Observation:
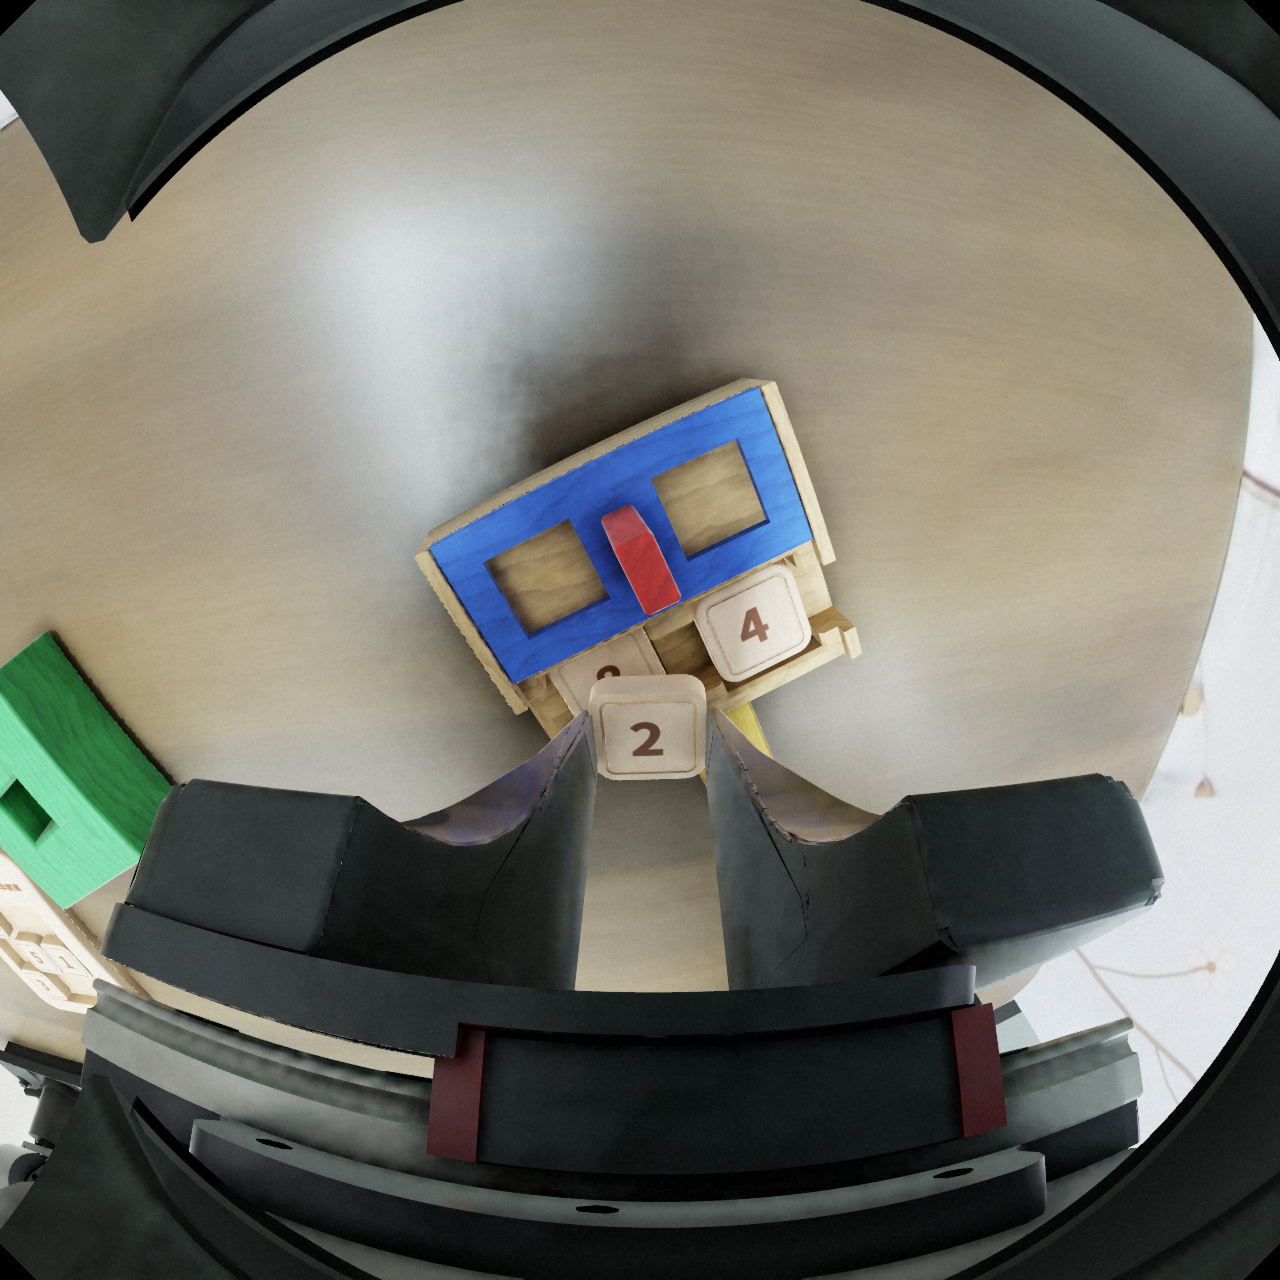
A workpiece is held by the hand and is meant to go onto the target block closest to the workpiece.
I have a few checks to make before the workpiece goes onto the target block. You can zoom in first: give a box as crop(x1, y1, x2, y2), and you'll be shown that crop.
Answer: crop(510, 540, 840, 870)
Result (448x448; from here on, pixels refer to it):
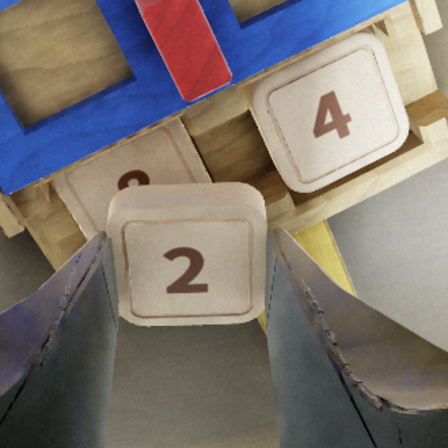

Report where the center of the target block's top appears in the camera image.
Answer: [137, 192]

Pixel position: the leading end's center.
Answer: [189, 244]

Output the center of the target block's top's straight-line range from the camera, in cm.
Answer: 16.5 cm

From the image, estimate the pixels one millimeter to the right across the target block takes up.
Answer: 5.0

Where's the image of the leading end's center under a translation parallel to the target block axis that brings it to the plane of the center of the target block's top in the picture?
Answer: [174, 201]

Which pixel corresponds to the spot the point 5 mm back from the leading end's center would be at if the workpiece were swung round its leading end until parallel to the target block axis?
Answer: [194, 259]

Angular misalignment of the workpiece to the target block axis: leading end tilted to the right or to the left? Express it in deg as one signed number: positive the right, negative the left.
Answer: +12

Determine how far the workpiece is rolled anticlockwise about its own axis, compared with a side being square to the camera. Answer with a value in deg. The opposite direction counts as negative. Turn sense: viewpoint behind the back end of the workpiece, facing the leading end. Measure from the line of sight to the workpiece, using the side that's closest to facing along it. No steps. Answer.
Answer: +3

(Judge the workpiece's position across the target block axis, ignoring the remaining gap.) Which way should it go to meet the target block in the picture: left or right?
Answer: Left

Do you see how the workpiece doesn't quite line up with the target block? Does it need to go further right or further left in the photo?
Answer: It needs to go further left.

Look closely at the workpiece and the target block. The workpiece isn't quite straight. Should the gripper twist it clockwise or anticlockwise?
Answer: anticlockwise

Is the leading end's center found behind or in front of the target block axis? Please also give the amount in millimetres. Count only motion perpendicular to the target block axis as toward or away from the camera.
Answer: behind, 4.5 mm

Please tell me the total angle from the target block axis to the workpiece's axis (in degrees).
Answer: 12°
